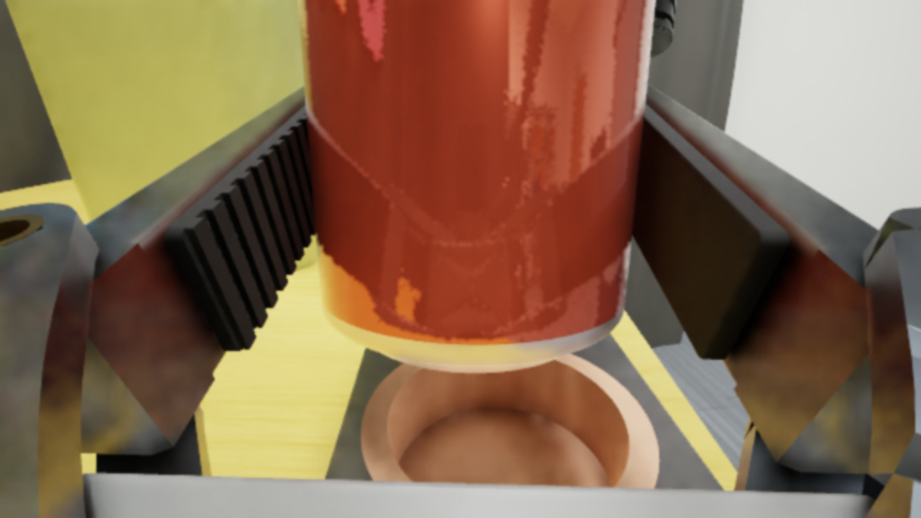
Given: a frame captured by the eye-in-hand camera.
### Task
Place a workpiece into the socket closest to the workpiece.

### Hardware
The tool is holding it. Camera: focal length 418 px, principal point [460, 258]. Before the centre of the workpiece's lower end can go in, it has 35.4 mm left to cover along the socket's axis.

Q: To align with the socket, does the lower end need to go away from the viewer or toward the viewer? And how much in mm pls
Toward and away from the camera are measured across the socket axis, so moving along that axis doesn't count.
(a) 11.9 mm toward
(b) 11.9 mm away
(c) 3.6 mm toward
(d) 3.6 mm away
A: b
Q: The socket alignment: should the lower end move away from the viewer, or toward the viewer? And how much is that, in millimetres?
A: away, 11.9 mm
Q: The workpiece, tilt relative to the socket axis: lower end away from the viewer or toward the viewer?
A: toward
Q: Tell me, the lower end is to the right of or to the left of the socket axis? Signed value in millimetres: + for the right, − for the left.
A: -9.5
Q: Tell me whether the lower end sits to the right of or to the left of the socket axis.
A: left
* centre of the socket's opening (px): [505, 413]
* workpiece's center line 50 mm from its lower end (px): [473, 90]
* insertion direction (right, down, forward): [-0.01, 0.94, 0.35]
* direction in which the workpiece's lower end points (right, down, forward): [-0.01, 0.97, 0.23]
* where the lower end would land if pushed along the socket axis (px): [468, 443]
